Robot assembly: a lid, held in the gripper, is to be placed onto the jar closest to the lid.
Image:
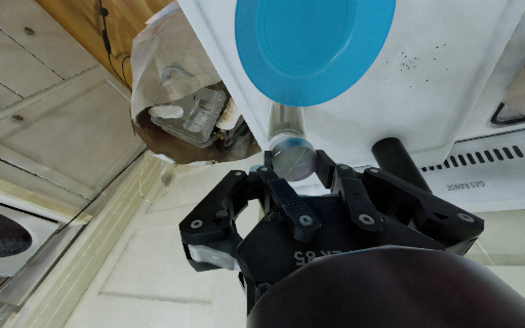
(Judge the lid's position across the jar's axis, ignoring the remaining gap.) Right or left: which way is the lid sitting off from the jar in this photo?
right
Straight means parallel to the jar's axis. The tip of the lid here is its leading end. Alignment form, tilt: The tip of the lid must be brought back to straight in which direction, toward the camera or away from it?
The tip must be brought back 9° toward the camera.
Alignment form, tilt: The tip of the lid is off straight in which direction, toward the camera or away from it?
The tip is off straight by 9° away from the camera.
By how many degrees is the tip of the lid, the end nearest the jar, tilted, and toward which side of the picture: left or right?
7° to the left
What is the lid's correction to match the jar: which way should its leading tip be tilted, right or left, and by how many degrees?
Right, 7 degrees
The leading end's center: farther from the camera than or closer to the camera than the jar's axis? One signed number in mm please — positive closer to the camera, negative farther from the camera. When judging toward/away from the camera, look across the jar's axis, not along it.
-1
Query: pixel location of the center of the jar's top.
[286, 150]
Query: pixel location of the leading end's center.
[292, 156]
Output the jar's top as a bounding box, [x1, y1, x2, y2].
[268, 136, 305, 162]
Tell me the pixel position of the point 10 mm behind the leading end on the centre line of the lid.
[293, 163]
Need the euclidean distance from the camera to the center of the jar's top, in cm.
17.7 cm
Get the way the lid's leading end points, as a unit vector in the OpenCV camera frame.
[-0.02, -0.64, 0.77]
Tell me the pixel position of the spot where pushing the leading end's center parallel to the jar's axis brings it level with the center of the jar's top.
[292, 150]
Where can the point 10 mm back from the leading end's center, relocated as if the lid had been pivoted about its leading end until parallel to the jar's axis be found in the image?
[292, 164]
